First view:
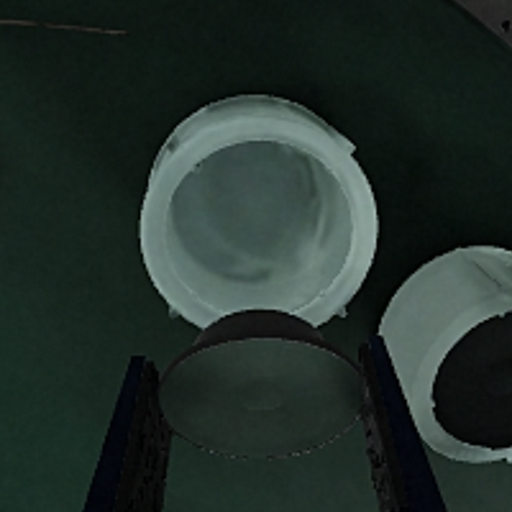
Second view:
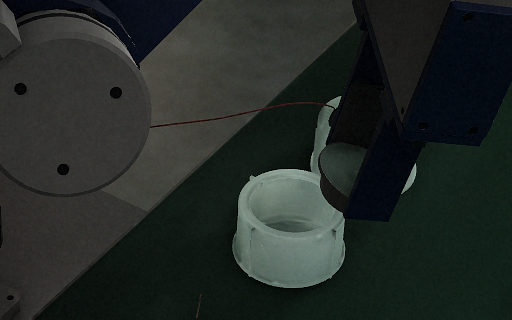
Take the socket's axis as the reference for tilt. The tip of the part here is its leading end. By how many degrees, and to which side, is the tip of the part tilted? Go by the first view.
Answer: 4° to the right
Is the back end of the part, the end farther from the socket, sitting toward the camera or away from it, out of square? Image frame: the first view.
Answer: Away from it
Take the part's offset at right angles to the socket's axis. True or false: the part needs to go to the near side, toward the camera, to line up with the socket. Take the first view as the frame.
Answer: True
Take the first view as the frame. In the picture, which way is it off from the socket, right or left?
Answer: left
